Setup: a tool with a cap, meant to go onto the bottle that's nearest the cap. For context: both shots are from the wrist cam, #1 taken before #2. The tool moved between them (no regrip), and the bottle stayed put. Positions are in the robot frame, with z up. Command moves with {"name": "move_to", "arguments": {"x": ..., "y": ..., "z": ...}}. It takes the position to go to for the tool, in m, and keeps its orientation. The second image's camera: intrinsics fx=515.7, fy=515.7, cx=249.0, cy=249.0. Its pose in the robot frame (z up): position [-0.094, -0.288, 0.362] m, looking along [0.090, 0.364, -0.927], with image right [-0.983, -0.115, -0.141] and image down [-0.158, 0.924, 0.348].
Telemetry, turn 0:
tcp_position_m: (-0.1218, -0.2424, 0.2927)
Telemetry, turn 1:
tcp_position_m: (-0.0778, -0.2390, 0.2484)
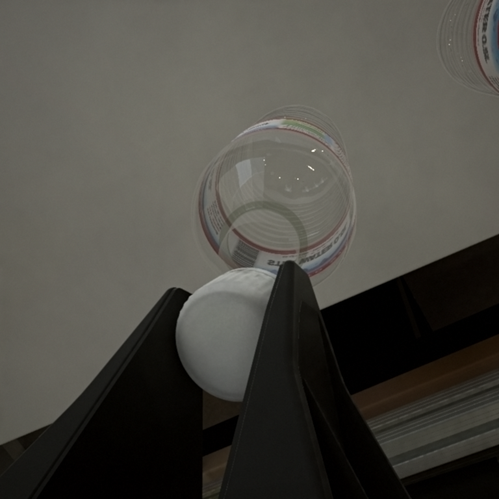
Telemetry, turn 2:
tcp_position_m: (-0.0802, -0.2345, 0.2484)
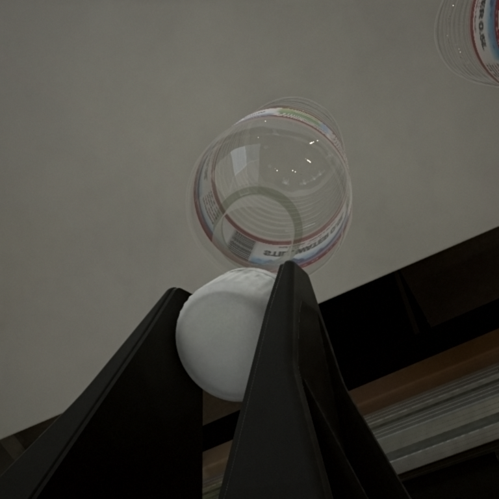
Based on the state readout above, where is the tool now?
(-0.0802, -0.2345, 0.2484)
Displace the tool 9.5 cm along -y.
{"name": "move_to", "arguments": {"x": -0.0802, "y": -0.3295, "z": 0.2484}}
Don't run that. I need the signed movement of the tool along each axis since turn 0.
(0.0416, 0.0079, -0.0443)
